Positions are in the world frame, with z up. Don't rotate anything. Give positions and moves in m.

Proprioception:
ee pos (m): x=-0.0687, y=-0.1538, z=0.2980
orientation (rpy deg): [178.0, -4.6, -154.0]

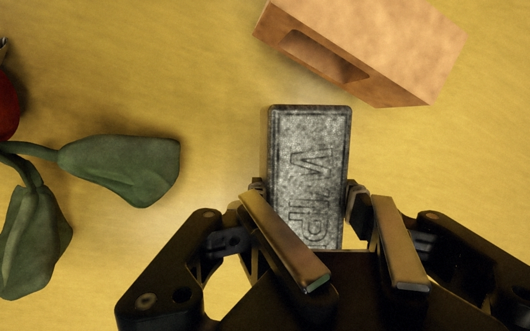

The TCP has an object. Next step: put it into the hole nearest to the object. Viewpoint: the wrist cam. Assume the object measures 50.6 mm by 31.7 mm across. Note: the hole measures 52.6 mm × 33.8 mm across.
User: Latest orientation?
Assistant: [178.0, -4.6, -154.0]
